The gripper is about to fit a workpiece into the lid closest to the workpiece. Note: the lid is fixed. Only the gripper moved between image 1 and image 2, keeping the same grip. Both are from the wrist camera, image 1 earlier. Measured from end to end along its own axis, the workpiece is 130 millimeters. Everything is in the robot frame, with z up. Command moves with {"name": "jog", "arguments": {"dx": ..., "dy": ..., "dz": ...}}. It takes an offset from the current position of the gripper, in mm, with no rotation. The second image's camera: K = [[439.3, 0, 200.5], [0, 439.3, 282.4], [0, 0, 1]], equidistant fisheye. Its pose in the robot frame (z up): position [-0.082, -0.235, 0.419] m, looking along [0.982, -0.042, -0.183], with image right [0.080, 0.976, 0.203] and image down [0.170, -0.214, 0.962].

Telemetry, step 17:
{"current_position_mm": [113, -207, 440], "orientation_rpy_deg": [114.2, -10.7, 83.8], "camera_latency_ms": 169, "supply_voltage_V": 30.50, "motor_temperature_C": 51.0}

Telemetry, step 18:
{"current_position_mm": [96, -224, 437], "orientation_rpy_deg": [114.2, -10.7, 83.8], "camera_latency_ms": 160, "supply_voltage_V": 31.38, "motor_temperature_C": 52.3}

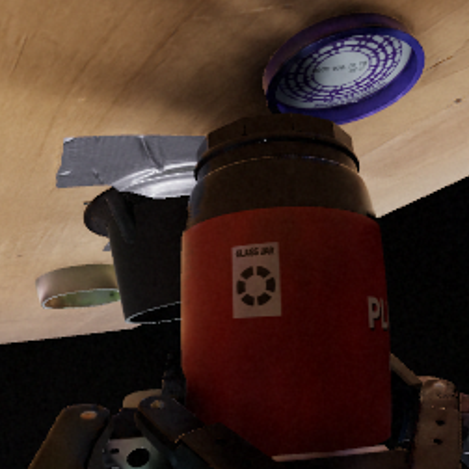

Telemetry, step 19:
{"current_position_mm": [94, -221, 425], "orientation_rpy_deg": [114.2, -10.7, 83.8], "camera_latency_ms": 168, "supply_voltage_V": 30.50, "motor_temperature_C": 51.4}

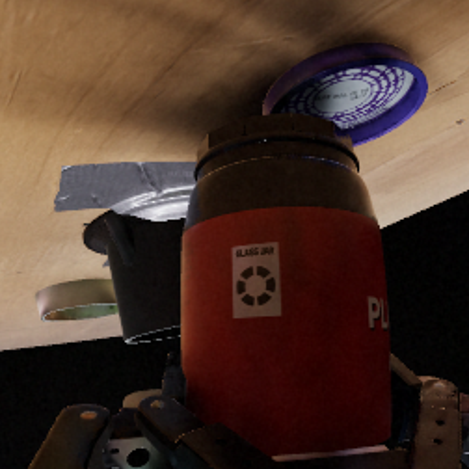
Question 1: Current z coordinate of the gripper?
425 mm
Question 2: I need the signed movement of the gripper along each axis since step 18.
[-2, 3, -12]
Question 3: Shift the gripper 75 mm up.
{"name": "jog", "arguments": {"dx": 0, "dy": 0, "dz": 75}}
